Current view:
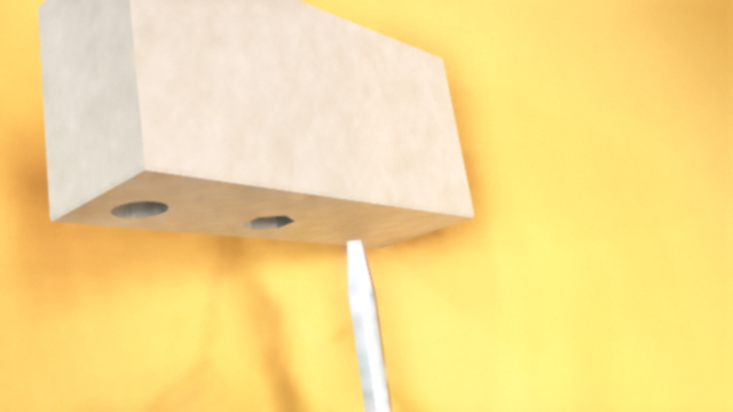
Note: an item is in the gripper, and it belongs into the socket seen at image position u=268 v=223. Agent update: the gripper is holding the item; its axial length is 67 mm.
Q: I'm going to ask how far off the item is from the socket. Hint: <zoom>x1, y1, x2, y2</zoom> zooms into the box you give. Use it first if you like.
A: <zoom>180, 90, 490, 400</zoom>
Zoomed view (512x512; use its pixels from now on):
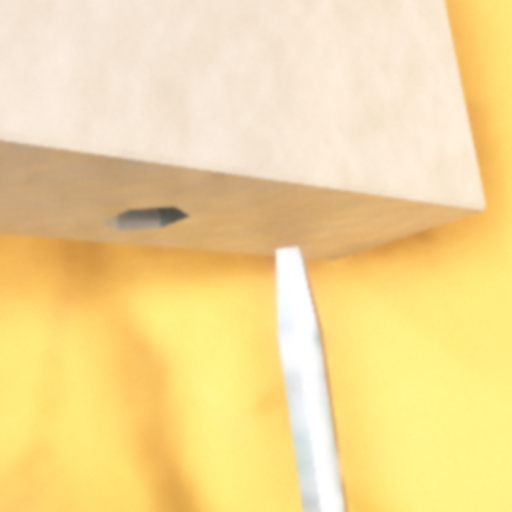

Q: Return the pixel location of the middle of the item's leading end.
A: (288, 247)

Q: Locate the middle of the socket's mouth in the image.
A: (146, 218)

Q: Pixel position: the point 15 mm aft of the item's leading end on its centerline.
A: (311, 409)

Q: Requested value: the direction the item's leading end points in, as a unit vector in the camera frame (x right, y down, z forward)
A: [-0.14, -0.99, 0.05]

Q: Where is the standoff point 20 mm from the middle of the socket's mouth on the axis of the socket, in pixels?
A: (173, 426)

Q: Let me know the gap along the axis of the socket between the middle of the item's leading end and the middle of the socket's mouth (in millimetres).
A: 6

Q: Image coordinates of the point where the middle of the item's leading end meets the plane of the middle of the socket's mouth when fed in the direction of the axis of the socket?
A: (278, 188)

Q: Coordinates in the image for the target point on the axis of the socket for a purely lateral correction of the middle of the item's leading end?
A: (154, 277)

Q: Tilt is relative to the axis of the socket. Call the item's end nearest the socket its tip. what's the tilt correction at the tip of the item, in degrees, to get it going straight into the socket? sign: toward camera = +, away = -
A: -12°

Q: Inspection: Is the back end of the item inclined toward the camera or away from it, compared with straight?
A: The back end is inclined 12° away from the camera.

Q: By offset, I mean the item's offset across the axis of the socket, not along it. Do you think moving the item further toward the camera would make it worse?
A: Yes

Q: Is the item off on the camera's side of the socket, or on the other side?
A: the camera's side
